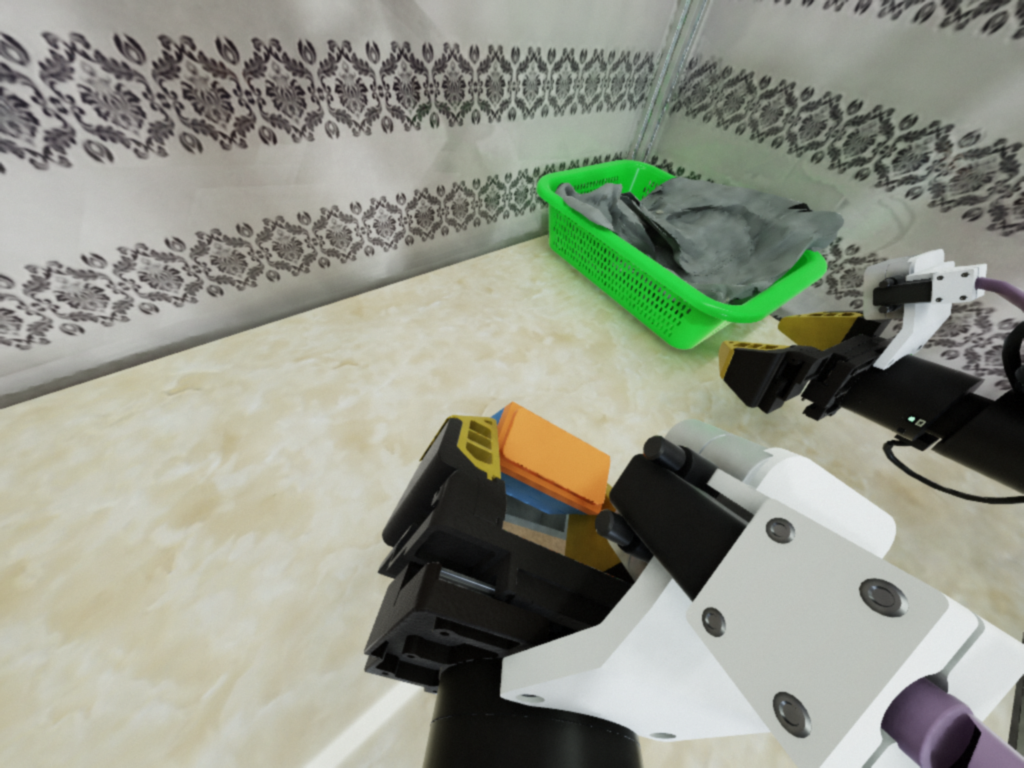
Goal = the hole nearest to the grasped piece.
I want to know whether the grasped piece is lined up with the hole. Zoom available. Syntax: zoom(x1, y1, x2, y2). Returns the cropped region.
zoom(420, 360, 640, 580)
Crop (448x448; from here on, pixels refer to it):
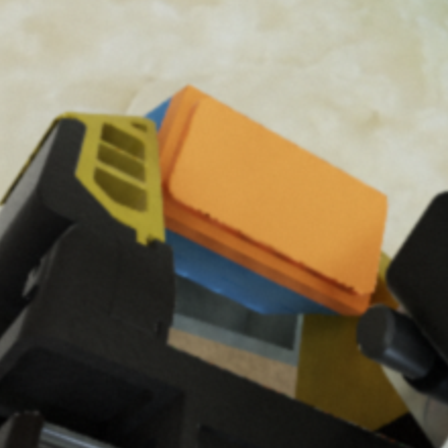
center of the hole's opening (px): [212, 259]
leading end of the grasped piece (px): [192, 222]
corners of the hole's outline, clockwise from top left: [130, 166], [309, 236], [293, 351], [94, 287]
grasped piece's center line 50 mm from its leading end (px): [282, 197]
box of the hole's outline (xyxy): [94, 166, 309, 351]
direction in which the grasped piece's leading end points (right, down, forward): [-0.43, 0.36, 0.83]
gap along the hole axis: 1.4 mm
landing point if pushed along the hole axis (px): [190, 222]

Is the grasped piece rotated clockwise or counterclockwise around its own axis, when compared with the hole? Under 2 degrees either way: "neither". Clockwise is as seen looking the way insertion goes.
clockwise

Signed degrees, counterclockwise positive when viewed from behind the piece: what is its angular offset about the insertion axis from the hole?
-5.9

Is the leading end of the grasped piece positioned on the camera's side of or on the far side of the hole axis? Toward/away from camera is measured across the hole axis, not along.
camera's side

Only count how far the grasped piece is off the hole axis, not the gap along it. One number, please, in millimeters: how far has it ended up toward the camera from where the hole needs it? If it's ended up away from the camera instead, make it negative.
+5.5 mm

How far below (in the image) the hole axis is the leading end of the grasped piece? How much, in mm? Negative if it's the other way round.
-11.9
